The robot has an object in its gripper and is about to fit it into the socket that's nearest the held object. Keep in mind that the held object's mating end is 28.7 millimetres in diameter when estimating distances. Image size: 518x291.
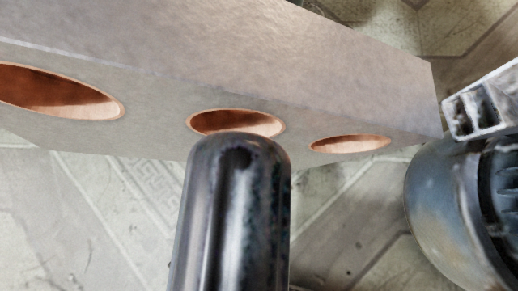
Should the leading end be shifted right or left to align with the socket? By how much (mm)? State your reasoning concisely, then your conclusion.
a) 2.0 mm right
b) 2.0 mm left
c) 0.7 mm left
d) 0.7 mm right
Leading end at (242, 141), socket at (236, 127)
Gap along the axis ≈ 7.2 mm
Pushed straight in, it lands at (243, 118)
Its miss has a component of 6.3 px right
Scale that way ≈ 3.18 px/mm
Offset = 6.3 / 3.18 = 2.0 mm
Answer: b
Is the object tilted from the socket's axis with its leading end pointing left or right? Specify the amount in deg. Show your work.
Leading end at (242, 141)
30 mm back along its center line: (230, 253)
If it were straight, that would be at (238, 253)
The difference has a component of 7.8 px left
At about 3.93 px/mm, that's 7.8 / 3.93 = 2.0 mm
Its tail end leans asin(2.0 / 30) = 4° that way, so its leading end points right
Answer: 4 degrees right
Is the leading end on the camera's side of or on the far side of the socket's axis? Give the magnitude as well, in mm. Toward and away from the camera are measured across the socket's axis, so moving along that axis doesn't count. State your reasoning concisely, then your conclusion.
Leading end at (242, 141), socket at (236, 127)
Gap along the axis ≈ 7.2 mm
Pushed straight in, it lands at (243, 118)
Its miss has a component of 9.5 px towards the camera
Scale that way ≈ 1.08 px/mm
Offset = 9.5 / 1.08 = 8.8 mm
Answer: 8.8 mm to the camera's side
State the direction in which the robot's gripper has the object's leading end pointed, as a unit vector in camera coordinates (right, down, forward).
[0.08, -0.95, 0.29]
